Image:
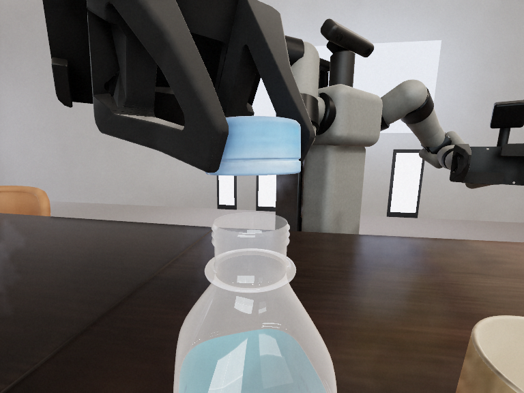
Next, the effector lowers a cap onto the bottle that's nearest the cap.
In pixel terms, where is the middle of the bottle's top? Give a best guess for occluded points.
[250, 222]

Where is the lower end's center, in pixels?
[253, 173]

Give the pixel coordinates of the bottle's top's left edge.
[211, 222]

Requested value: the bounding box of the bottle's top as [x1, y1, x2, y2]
[211, 213, 289, 235]

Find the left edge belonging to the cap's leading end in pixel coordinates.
[206, 174]

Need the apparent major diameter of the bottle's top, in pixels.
79

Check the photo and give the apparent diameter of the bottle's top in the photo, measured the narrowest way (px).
22

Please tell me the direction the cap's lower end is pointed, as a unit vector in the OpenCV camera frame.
[0.02, 0.99, 0.14]

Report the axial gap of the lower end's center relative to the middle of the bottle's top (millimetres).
17.3

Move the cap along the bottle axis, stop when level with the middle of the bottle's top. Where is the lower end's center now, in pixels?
[253, 224]

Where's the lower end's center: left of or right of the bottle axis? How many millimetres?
0.8 mm right

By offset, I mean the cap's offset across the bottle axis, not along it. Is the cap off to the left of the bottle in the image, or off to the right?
It's off to the right.

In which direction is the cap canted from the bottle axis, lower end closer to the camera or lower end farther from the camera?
Closer

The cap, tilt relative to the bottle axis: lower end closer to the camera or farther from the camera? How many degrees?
2° closer

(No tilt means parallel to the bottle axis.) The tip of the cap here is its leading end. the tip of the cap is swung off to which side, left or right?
right

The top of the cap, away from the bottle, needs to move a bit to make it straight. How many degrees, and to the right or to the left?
2° to the right

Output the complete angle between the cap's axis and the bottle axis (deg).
3
